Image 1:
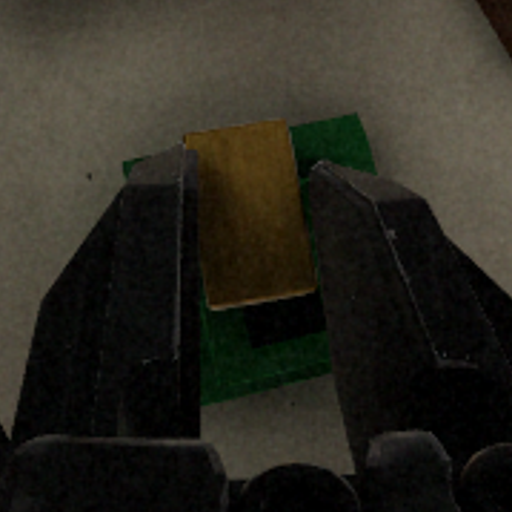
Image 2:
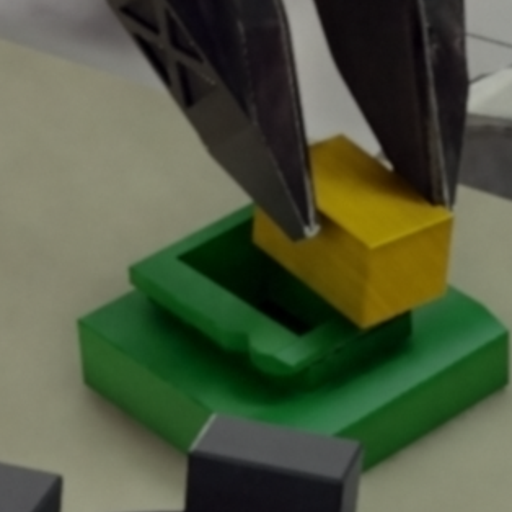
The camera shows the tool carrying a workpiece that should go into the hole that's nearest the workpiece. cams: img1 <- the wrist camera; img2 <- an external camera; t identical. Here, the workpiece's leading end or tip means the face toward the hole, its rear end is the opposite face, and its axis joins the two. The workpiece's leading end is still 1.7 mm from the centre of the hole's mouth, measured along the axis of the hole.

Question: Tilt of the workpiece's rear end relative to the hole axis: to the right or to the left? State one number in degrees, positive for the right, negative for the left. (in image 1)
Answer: -5

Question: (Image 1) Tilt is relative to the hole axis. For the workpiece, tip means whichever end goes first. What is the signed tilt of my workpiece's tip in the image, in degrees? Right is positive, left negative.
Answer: 5°

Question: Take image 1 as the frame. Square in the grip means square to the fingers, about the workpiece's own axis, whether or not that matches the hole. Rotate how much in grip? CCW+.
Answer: -9°

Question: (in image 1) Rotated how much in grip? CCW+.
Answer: +9°

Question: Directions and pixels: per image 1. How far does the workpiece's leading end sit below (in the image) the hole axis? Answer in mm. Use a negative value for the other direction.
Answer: -6.8

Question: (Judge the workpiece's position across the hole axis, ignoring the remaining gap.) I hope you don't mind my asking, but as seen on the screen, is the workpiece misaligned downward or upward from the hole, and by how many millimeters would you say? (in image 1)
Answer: Upward, 6.8 mm

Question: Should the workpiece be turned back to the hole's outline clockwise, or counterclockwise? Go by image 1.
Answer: counterclockwise

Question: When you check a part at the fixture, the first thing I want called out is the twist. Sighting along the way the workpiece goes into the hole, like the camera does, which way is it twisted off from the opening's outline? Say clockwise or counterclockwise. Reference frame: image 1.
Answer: clockwise

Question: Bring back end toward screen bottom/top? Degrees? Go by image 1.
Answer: Toward screen bottom, 3°

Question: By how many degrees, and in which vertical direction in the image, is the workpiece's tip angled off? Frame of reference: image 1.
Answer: 3° down
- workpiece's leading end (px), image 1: x=243, y=224
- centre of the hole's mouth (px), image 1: x=286, y=266
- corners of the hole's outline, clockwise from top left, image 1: x=215, y=196, x=316, y=174, x=355, y=333, x=253, y=360
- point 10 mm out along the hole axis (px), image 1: x=300, y=263
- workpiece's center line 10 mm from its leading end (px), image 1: x=247, y=214
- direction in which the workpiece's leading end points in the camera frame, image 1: [-0.01, 0.32, 0.95]
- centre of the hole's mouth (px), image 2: x=281, y=271
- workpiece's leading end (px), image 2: x=348, y=269
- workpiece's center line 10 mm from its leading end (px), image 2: x=353, y=211
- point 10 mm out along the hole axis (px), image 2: x=278, y=214
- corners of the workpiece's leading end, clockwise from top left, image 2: x=249, y=243, x=335, y=210, x=448, y=297, x=361, y=333
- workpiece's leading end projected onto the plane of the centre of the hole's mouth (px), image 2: x=348, y=279
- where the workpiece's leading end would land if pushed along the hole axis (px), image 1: x=242, y=225
